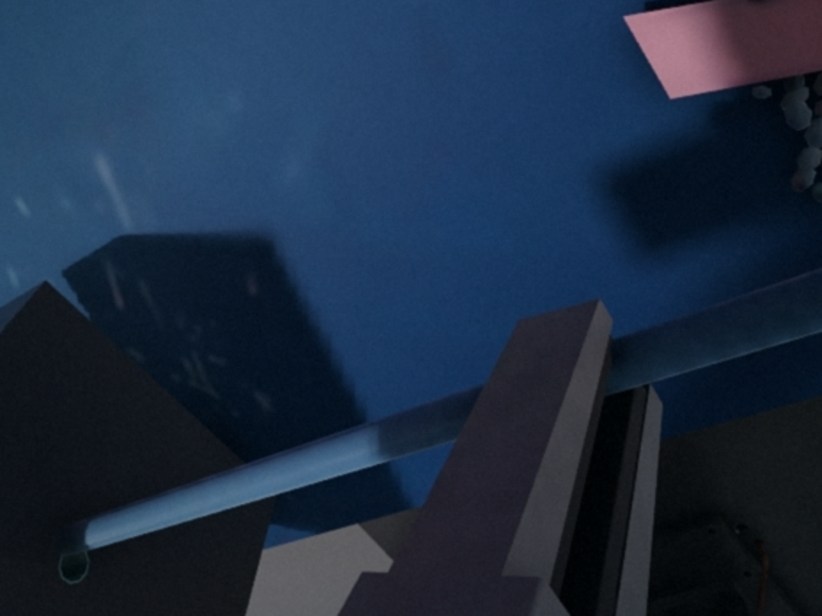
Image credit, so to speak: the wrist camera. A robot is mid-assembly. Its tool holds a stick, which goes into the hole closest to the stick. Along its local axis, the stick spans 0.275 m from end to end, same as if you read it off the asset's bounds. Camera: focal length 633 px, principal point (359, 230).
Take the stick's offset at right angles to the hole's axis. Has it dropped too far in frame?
No
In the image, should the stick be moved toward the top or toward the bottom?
Bottom
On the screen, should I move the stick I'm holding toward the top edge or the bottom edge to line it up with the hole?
bottom
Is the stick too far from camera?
No
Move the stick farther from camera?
Yes
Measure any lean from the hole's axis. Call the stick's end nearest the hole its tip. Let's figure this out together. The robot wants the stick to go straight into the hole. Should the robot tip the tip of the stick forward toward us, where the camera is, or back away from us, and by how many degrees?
Forward toward us, 5 degrees.
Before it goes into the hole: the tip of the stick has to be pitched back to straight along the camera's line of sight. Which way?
Toward the lens
